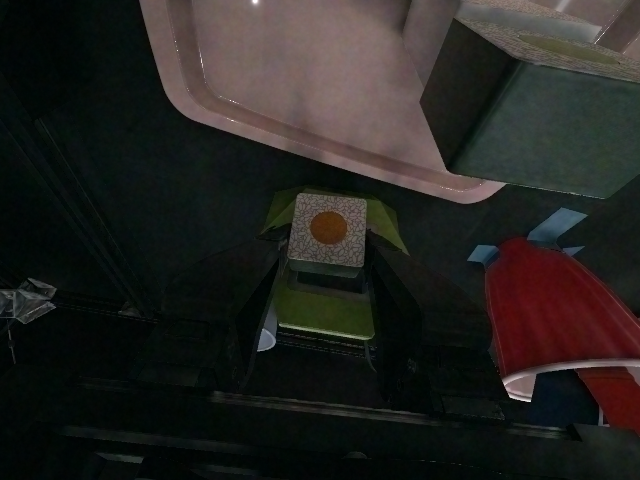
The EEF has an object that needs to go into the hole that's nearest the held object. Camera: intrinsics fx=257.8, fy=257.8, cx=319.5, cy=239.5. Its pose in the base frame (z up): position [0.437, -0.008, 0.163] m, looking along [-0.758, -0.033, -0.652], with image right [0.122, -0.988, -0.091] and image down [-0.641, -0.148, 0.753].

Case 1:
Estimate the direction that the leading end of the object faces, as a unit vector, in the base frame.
[-0.95, -0.06, -0.31]
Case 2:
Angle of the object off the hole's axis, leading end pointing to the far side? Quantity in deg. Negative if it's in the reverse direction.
1
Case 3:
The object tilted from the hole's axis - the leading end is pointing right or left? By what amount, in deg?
3 deg right
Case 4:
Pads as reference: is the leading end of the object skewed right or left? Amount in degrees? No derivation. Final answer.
0 deg
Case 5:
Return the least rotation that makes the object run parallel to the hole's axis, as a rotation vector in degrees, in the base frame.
[1, 1, -3]
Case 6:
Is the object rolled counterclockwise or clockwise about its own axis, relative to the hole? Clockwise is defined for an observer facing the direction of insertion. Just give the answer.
counterclockwise
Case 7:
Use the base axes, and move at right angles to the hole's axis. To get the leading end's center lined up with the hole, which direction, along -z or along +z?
+z
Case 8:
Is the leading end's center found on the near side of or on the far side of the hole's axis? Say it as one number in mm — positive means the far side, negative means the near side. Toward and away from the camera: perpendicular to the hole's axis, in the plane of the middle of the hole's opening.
2
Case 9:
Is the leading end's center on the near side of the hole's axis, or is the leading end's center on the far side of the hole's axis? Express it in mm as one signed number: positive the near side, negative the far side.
-2
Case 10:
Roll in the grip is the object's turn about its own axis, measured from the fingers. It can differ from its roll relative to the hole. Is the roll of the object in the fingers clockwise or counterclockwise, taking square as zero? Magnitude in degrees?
1 deg clockwise
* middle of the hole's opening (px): (335, 254)
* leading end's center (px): (326, 242)
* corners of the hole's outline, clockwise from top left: (307, 218), (371, 229), (366, 294), (295, 282)
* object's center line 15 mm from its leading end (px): (327, 232)
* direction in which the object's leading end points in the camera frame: [-0.03, 0.38, 0.92]
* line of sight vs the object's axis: 22 deg
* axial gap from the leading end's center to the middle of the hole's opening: 8 mm
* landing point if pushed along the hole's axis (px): (324, 248)
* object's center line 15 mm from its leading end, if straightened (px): (329, 232)
